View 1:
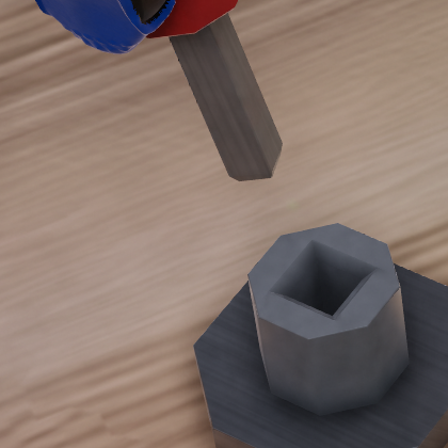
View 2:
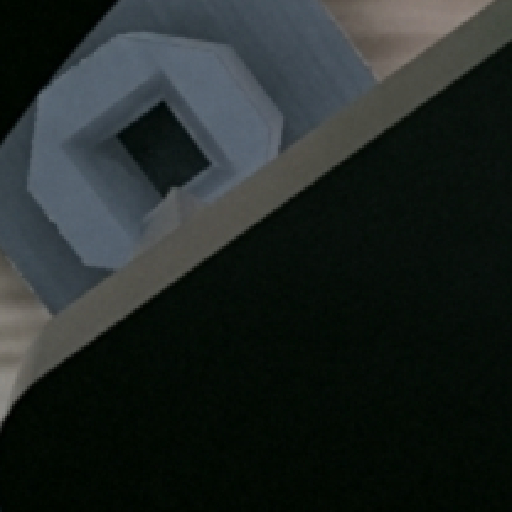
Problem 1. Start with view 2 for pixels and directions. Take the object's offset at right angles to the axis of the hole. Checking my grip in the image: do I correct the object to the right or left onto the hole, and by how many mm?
Left, 7 mm
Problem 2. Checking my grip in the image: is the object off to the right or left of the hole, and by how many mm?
Right, 7 mm
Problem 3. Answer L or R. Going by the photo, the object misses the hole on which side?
R
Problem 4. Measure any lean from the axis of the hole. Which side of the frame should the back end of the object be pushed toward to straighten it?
Left
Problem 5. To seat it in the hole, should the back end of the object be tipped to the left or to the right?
left
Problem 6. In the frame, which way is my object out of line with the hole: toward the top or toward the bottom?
bottom
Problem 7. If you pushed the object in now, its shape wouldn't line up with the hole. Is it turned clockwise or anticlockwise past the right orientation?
It's turned anticlockwise past it.
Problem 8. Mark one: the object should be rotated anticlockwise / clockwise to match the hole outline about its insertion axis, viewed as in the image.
clockwise
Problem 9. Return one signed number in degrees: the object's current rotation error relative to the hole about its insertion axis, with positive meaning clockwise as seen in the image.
-22
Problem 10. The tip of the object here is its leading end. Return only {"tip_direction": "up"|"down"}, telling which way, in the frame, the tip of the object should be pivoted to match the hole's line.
{"tip_direction": "down"}
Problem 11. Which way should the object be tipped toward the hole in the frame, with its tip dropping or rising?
dropping
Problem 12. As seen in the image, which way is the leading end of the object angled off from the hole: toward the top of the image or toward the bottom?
top
